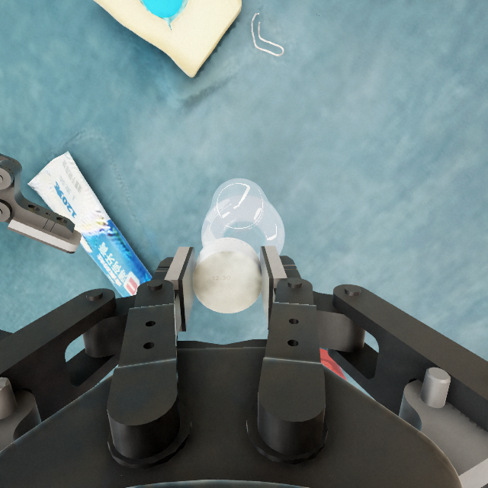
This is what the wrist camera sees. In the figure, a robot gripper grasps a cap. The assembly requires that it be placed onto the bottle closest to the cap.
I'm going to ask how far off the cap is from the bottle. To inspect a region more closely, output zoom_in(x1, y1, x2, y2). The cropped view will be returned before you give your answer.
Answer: zoom_in(170, 200, 290, 320)
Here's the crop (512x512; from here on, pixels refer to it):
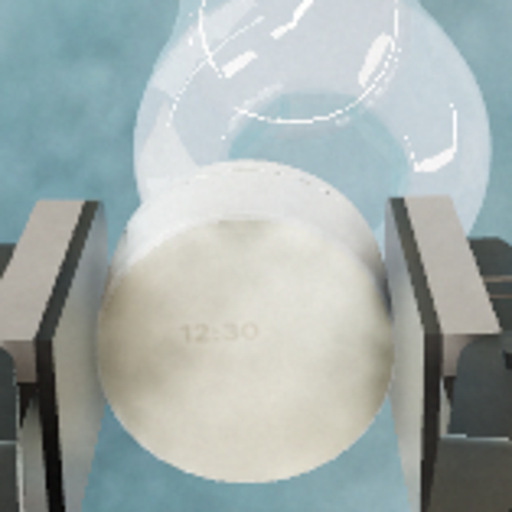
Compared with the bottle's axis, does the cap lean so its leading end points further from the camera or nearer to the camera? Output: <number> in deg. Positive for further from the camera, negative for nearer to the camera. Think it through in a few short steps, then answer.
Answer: Leading end at (248, 288)
10 mm back along its center line: (246, 326)
If it were straight, that would be at (246, 318)
The difference has a component of 8.3 px further from the camera
At about 8.67 px/mm, that's 8.3 / 8.67 = 1.0 mm
Its tail end leans asin(1.0 / 10) = 6° that way, so its leading end points nearer to the camera
Answer: -6
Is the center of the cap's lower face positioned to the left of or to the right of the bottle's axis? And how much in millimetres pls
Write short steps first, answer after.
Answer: Leading end at (248, 288), bottle at (318, 203)
Gap along the axis ≈ 31.7 mm
Pushed straight on, it lands at (253, 211)
Its miss has a component of 65.0 px to the left
Scale that way ≈ 7.39 px/mm
Offset = 65.0 / 7.39 = 8.8 mm
Answer: left, 8.8 mm
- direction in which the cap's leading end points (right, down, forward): [-0.03, -0.35, 0.94]
